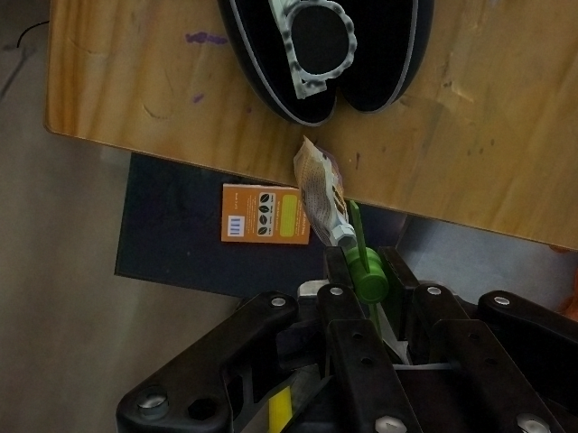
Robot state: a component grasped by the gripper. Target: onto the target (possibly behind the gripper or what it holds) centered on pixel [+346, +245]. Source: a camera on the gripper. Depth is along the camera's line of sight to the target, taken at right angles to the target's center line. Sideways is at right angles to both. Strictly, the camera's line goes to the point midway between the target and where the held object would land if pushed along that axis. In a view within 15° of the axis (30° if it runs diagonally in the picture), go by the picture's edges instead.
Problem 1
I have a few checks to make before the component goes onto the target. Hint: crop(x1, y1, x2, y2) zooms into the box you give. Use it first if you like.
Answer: crop(270, 200, 390, 320)
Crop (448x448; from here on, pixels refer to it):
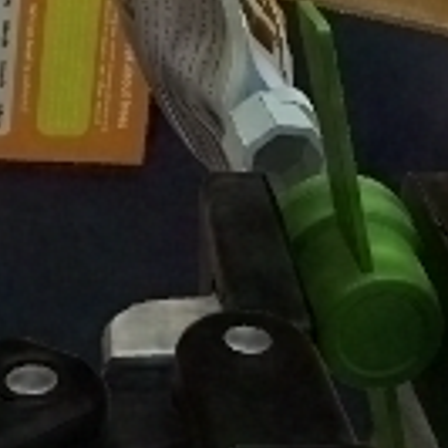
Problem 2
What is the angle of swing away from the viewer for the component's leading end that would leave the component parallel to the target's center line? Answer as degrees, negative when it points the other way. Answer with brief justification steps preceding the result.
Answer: Leading end at (331, 246)
20 mm back along its center line: (384, 336)
If it were straight, that would be at (382, 334)
The difference has a component of 2.3 px away from the viewer
At about 8.72 px/mm, that's 2.3 / 8.72 = 0.3 mm
Its rear end leans asin(0.3 / 20) = 1° that way, so its leading end points toward the viewer
Final answer: 1
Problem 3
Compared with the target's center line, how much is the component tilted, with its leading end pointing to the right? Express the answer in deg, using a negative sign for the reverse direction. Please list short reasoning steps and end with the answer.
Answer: Leading end at (331, 246)
20 mm back along its center line: (384, 336)
If it were straight, that would be at (382, 334)
The difference has a component of 1.1 px to the right
At about 10.16 px/mm, that's 1.1 / 10.16 = 0.1 mm
Its rear end leans asin(0.1 / 20) = 0° that way
Final answer: 0
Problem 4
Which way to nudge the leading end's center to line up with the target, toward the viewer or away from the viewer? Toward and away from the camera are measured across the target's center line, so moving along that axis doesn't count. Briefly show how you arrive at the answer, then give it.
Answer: Leading end at (331, 246), target at (286, 168)
Gap along the axis ≈ 28.3 mm
Pushed straight on, it lands at (276, 149)
Its miss has a component of 21.0 px toward the viewer
Scale that way ≈ 7.0 px/mm
Offset = 21.0 / 7.0 = 3.0 mm
Final answer: Away
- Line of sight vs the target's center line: 26°
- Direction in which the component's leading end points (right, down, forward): [-0.10, -0.33, 0.94]
